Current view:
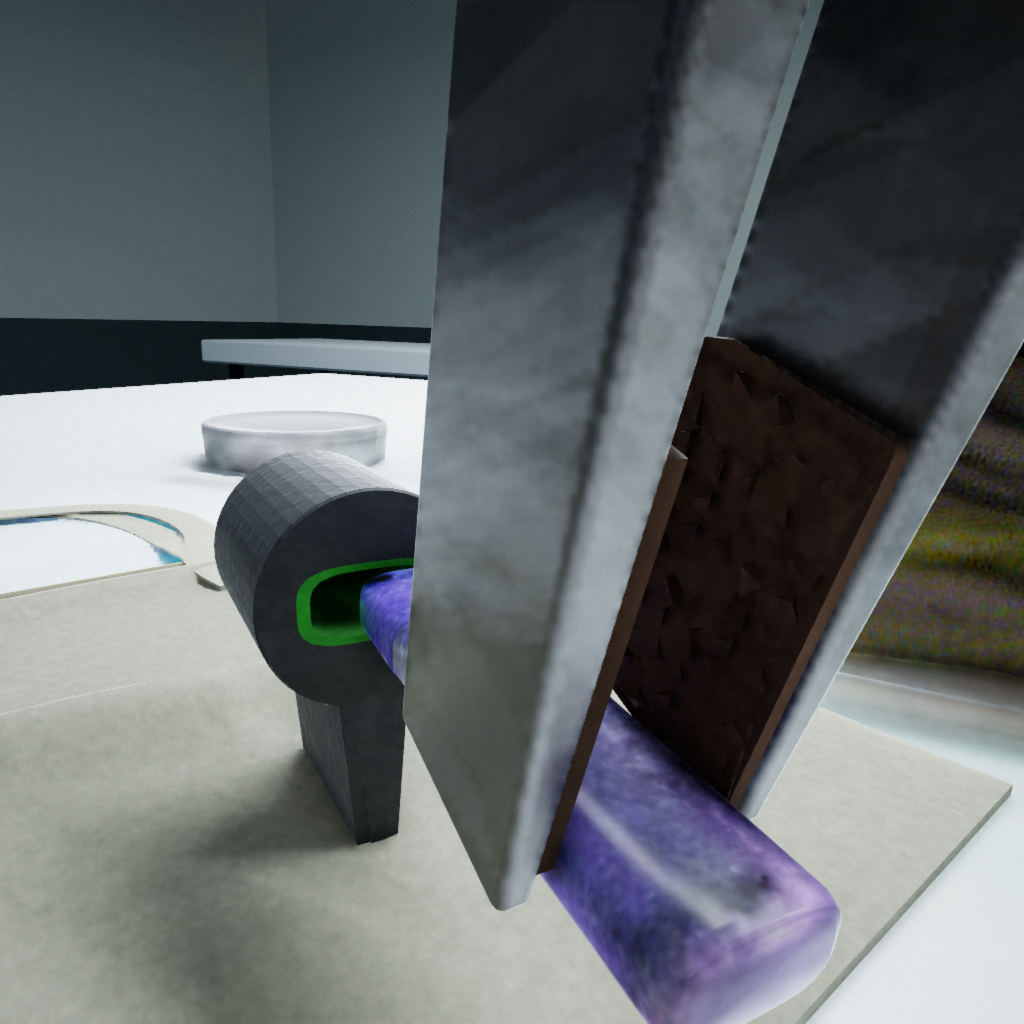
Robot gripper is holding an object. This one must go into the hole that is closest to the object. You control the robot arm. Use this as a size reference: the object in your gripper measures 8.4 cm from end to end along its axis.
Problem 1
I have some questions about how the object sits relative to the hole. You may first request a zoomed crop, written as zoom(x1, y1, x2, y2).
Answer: zoom(190, 480, 650, 940)
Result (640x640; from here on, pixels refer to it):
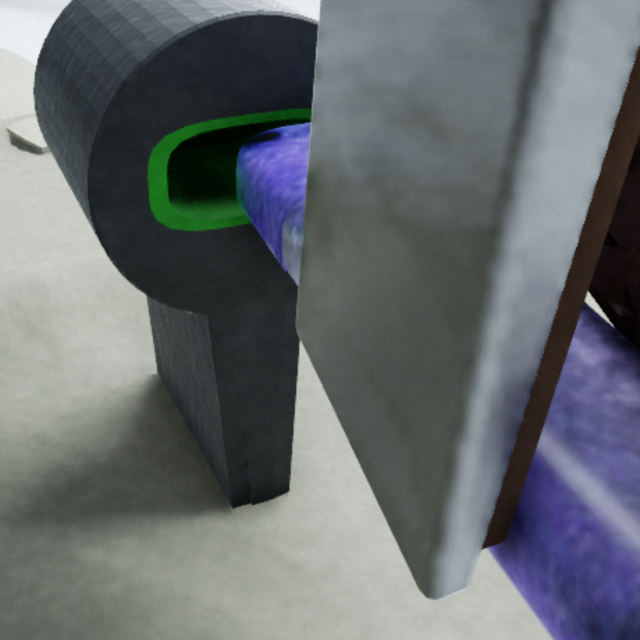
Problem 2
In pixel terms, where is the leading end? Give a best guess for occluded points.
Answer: [308, 156]
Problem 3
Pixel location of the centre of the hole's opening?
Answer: [254, 168]
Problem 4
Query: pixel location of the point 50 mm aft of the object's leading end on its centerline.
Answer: [516, 384]
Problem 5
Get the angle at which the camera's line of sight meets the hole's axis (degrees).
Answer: 27.2°
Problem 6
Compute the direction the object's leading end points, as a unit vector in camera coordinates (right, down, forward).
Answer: [-0.47, -0.31, 0.83]
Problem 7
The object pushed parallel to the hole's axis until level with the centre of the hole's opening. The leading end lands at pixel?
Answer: [299, 149]
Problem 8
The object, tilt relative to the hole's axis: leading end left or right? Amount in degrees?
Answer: Right, 0.4°
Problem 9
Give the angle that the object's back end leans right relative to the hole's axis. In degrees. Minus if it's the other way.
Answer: -0.4
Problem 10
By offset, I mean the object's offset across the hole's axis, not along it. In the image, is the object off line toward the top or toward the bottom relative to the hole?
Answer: Toward the top
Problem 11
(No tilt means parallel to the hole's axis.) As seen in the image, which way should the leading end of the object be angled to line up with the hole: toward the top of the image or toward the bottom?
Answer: bottom
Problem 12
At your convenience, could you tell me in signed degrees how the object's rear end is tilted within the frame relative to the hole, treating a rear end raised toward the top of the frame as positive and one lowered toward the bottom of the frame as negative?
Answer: -5.3°
